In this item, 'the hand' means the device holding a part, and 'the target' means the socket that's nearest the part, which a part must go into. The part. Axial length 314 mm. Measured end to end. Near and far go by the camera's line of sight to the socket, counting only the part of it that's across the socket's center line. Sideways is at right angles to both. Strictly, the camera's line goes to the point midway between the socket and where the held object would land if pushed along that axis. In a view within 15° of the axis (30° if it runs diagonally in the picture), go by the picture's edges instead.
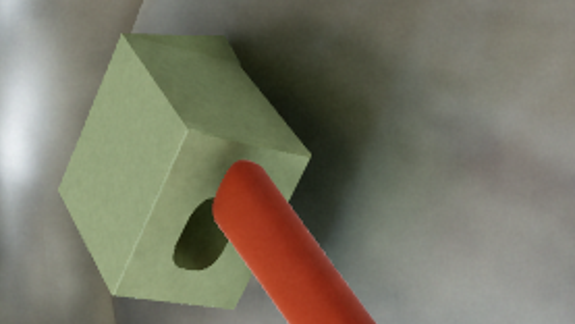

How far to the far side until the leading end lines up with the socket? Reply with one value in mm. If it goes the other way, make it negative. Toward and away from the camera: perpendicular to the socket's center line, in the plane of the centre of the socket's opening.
+14.2

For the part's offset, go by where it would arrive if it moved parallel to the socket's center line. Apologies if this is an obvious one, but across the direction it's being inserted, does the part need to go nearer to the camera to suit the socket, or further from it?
further

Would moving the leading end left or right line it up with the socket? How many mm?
left, 11.3 mm

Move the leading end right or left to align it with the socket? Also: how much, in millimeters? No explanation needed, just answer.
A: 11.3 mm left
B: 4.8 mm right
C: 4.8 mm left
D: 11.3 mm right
A
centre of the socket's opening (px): (206, 234)
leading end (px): (229, 181)
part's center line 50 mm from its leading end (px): (323, 312)
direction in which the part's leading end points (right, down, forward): [-0.42, -0.57, 0.71]
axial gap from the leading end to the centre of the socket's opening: 5.2 mm
